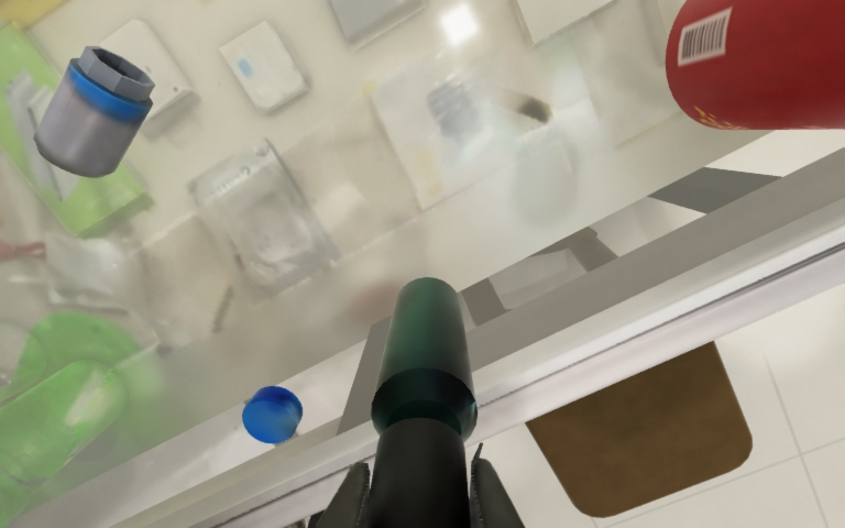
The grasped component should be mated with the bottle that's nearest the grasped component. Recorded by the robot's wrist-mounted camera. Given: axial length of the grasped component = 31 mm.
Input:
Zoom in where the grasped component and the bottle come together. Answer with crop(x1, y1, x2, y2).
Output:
crop(350, 328, 550, 528)
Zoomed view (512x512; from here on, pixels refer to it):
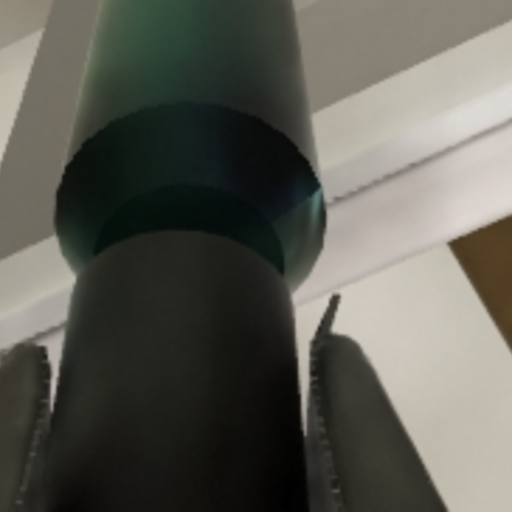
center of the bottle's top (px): [188, 265]
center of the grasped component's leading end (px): [181, 312]
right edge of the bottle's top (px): [292, 270]
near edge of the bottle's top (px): [191, 177]
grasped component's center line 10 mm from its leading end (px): [177, 411]
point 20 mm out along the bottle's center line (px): [182, 437]
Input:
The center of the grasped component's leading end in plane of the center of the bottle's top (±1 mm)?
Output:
no
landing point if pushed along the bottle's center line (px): [183, 269]
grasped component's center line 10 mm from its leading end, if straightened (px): [177, 399]
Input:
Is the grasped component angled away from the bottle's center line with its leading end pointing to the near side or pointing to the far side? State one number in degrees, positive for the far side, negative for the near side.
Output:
-8.0
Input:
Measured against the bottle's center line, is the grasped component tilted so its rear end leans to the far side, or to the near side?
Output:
far side
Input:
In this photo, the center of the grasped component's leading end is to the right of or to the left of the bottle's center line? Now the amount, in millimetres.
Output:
0 mm
